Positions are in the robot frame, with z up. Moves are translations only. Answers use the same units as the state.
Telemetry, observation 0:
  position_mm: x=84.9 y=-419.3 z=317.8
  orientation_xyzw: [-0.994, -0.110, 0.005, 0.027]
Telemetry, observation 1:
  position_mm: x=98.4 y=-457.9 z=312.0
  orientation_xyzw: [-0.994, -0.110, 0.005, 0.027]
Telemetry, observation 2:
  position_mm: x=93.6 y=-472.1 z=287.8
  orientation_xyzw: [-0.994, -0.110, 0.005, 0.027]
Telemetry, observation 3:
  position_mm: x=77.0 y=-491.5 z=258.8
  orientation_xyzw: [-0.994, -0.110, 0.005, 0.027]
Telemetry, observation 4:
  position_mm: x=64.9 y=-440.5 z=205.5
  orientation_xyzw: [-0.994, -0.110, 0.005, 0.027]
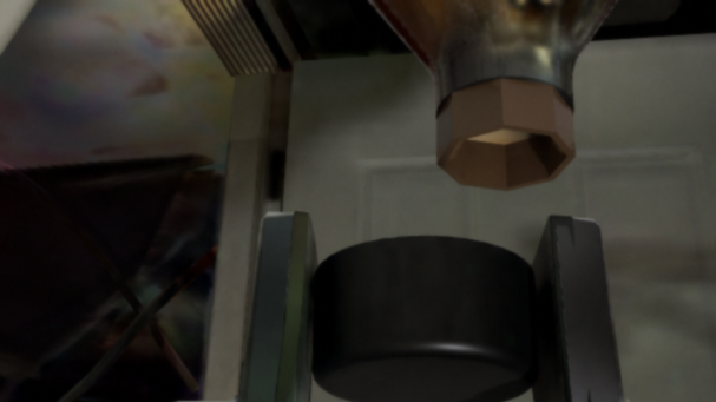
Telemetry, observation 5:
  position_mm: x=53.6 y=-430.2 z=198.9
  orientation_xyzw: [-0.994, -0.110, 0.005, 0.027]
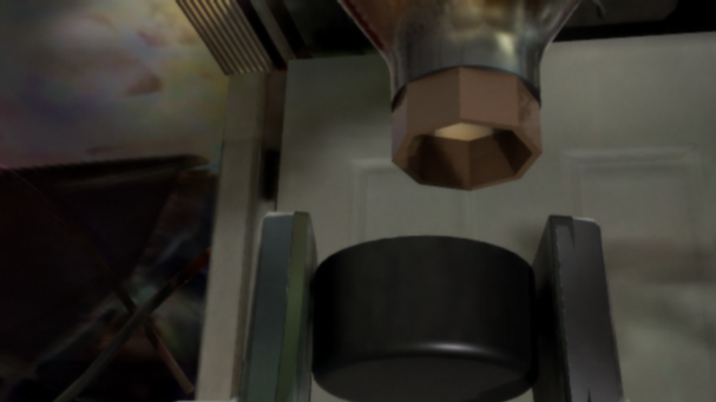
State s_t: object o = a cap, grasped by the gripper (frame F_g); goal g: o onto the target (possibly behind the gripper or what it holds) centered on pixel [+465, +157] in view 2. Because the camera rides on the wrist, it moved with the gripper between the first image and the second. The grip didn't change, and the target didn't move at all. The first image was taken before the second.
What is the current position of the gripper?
x=53.6 y=-430.2 z=198.9
